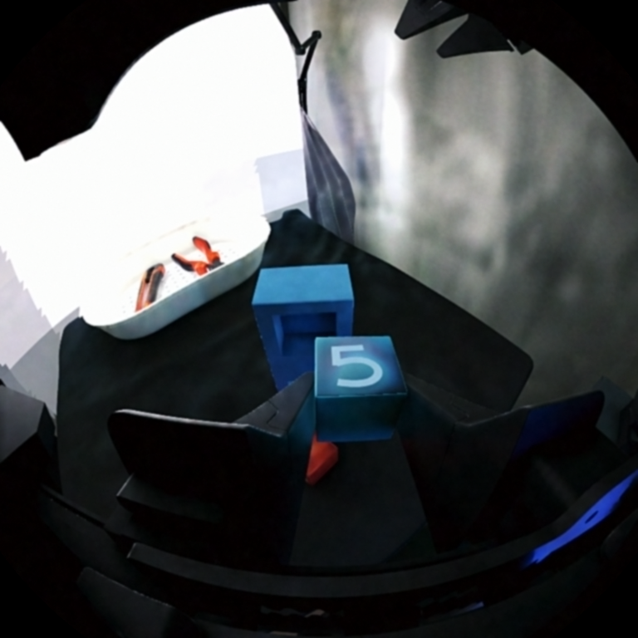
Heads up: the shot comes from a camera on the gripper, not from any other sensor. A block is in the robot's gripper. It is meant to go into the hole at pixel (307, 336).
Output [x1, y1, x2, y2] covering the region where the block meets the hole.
[160, 260, 420, 520]
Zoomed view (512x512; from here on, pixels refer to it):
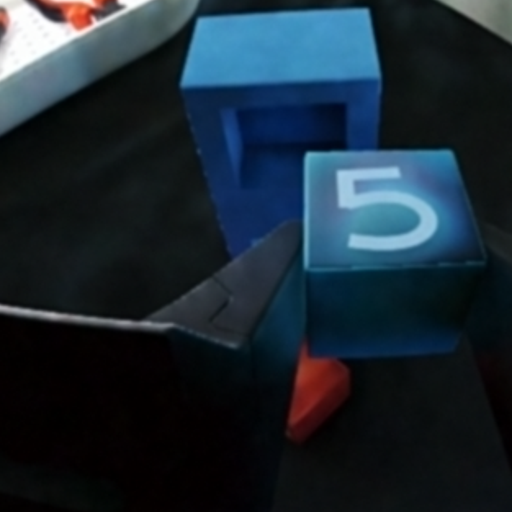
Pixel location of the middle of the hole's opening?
[289, 150]
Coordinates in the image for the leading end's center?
[375, 202]
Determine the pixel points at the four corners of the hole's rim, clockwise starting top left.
[219, 108], [350, 102], [349, 185], [238, 189]
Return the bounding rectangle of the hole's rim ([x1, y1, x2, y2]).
[219, 102, 350, 189]
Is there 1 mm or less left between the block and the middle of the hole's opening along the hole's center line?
no
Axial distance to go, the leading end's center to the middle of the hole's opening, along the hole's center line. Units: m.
0.0267 m
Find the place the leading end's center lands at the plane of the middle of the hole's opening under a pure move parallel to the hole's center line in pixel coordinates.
[364, 117]
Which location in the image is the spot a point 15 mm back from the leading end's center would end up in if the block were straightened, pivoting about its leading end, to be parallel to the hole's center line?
[381, 262]
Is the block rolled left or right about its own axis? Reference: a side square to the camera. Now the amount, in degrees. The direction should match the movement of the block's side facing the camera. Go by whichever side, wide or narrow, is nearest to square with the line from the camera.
10° right
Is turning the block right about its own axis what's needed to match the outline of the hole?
no
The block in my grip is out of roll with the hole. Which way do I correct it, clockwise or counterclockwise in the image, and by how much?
Counterclockwise, by 2°.
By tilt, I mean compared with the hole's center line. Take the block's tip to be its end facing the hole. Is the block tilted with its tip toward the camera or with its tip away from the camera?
It's tilted 8° with its tip away from the camera.
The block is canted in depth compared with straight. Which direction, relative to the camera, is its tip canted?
Away from the camera
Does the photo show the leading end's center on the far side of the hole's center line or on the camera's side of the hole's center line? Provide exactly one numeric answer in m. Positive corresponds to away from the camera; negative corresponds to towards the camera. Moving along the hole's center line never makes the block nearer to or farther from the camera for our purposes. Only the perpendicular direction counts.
-0.0105
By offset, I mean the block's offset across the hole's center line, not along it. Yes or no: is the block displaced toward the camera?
Yes
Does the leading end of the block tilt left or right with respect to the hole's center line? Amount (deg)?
0°
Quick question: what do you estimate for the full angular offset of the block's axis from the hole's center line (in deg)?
8
